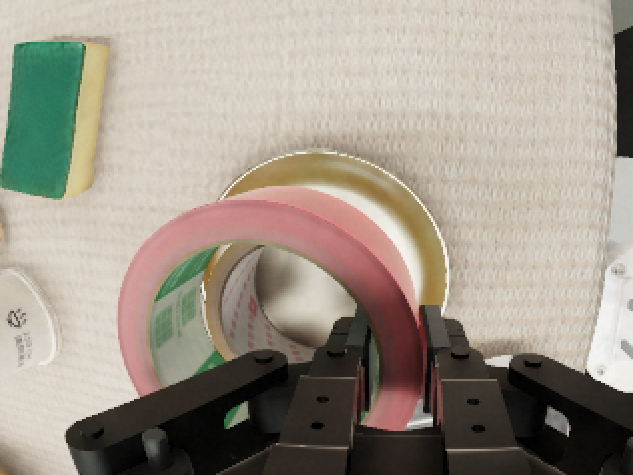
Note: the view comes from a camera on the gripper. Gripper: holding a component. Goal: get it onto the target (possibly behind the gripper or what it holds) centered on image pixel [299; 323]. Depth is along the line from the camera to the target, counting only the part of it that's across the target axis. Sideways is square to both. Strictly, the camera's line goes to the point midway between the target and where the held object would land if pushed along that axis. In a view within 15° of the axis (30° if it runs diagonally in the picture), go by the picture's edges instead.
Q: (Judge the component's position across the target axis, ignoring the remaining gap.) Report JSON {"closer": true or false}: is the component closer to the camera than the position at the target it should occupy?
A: {"closer": true}
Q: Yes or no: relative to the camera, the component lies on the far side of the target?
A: No
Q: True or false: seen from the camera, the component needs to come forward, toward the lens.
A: False
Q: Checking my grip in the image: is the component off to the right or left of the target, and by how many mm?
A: Left, 6 mm
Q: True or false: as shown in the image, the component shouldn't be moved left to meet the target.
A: True
